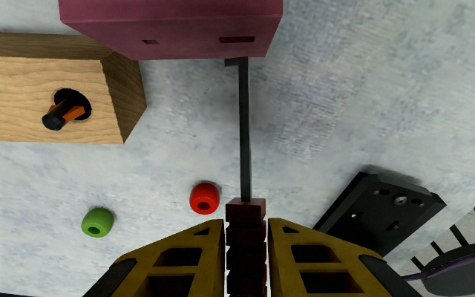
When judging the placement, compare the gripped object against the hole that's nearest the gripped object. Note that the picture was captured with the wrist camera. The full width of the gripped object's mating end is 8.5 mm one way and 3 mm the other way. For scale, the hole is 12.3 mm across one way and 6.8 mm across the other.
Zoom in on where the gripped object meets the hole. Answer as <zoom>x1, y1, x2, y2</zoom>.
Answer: <zoom>160, 0, 330, 170</zoom>
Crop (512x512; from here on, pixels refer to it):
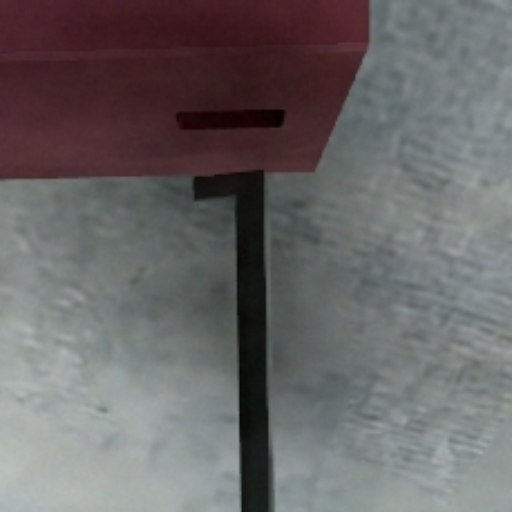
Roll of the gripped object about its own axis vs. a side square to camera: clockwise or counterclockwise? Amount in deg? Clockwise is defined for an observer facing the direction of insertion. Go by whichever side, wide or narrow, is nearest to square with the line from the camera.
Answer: 14° counterclockwise
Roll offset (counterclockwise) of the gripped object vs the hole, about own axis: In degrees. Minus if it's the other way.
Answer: 14
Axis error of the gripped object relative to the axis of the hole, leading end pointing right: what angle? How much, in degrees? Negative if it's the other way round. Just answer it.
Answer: 0
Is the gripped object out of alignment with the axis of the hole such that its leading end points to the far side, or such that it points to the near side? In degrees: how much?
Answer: 7° to the far side
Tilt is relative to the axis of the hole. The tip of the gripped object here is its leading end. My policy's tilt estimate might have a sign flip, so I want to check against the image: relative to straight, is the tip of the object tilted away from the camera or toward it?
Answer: The tip is tilted away from the camera.
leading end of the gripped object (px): x=231, y=176
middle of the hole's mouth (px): x=230, y=120
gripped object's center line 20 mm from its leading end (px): x=234, y=348
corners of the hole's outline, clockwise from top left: x=174, y=112, x=285, y=109, x=282, y=127, x=179, y=130
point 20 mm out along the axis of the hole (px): x=234, y=295
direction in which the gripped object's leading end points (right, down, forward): [-0.02, -1.00, 0.00]
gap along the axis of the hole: 6.3 mm
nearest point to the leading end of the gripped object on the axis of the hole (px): x=231, y=176
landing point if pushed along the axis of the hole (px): x=229, y=120
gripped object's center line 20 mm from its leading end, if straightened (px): x=235, y=349
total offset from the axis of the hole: 0.1 mm
